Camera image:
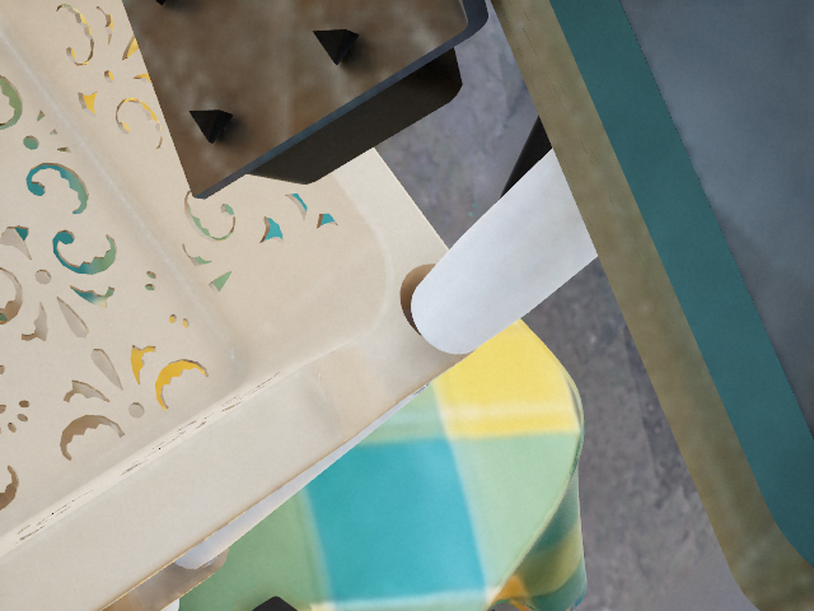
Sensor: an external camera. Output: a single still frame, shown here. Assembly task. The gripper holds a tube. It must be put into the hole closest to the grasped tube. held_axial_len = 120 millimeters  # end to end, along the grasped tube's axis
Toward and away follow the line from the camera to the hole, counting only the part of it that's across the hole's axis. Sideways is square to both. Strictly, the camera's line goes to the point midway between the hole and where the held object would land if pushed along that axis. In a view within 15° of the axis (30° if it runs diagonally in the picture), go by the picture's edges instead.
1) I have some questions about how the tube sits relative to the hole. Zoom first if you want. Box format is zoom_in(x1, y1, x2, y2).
zoom_in(360, 170, 630, 440)
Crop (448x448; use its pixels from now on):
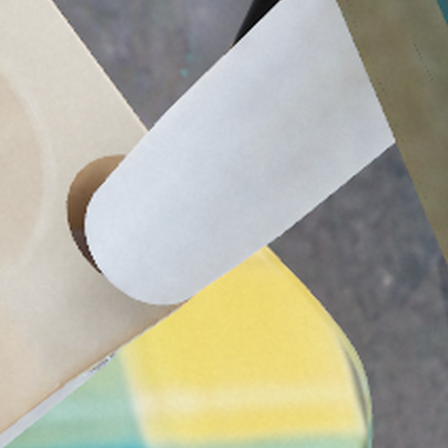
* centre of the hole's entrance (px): (133, 223)
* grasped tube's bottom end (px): (148, 240)
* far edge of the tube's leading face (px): (190, 202)
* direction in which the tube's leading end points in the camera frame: [-0.43, 0.40, 0.81]
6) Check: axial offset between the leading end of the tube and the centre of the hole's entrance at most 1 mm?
no
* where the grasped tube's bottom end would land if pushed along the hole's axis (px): (114, 269)
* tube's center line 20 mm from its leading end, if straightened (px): (240, 160)
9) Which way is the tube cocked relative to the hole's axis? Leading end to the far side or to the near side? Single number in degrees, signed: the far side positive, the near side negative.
1
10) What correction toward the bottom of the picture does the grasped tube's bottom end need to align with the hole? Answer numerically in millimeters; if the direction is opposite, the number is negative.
-2.4
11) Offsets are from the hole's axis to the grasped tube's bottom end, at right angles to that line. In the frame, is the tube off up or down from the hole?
down
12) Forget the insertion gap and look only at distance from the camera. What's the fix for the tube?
Move it away from the camera.
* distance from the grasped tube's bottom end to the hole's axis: 6.7 mm
